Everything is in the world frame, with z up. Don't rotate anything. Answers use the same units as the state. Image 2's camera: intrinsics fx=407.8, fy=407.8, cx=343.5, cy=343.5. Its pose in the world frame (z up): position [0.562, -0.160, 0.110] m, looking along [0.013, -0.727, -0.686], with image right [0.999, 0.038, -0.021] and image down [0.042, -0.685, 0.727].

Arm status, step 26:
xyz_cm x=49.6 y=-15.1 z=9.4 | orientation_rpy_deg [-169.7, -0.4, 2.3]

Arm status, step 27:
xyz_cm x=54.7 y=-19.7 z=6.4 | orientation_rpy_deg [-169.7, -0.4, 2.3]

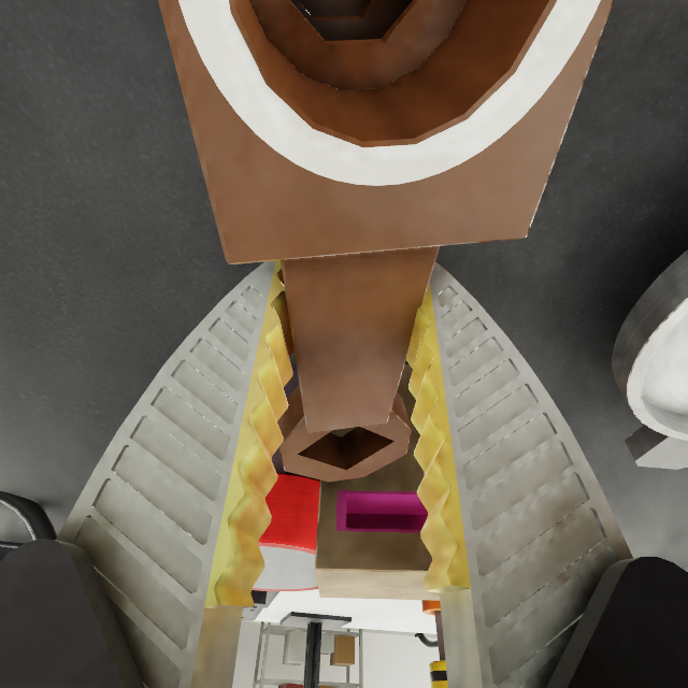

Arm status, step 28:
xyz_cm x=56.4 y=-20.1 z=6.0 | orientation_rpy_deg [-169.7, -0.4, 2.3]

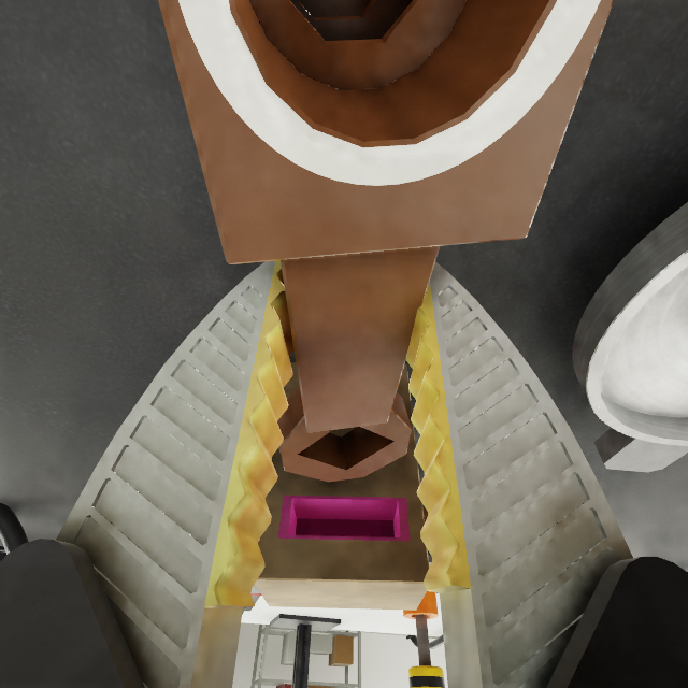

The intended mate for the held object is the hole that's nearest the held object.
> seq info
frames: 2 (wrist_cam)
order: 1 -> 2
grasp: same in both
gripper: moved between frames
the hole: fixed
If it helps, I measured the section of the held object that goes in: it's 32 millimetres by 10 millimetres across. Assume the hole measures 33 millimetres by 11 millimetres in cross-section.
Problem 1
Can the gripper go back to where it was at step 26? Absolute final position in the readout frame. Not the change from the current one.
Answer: x=49.6 y=-15.1 z=9.4
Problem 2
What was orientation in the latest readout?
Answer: [-169.7, -0.4, 2.3]
